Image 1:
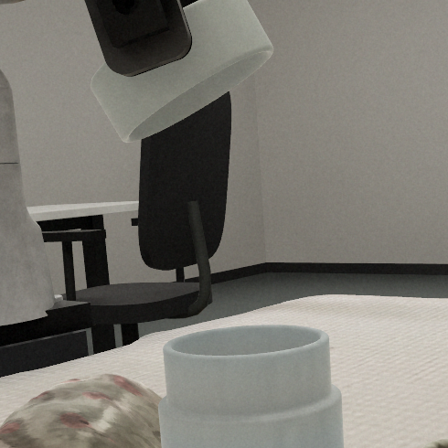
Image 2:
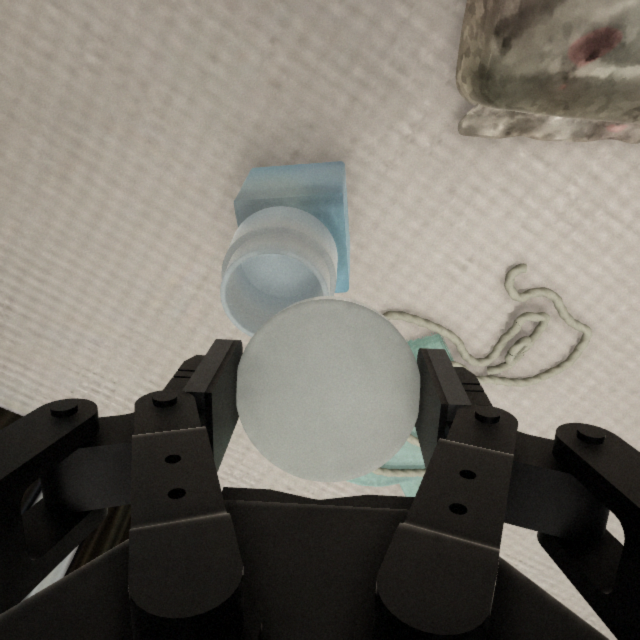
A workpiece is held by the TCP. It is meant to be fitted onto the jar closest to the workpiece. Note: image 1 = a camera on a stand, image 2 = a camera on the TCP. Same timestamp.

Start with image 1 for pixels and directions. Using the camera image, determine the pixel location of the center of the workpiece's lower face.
[199, 97]
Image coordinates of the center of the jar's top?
[245, 339]
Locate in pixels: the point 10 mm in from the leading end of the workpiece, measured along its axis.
[180, 66]
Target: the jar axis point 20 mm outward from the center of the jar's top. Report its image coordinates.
[240, 265]
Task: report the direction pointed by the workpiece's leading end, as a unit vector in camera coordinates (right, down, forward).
[0.51, 0.85, 0.14]
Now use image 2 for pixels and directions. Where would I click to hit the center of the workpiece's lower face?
[329, 379]
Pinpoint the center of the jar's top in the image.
[274, 298]
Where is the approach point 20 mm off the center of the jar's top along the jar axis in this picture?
[268, 325]
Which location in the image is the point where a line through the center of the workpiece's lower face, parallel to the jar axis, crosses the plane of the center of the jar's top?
[335, 276]
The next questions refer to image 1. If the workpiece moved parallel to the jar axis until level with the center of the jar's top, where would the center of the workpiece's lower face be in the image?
[216, 325]
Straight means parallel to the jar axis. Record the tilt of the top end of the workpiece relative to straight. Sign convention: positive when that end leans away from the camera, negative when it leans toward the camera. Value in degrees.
3°
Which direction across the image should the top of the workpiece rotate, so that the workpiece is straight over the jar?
Right
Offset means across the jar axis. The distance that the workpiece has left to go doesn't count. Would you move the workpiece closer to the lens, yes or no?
Yes
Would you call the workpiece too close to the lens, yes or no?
No
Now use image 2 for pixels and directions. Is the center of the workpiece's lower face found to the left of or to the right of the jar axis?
Right
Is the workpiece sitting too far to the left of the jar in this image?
No
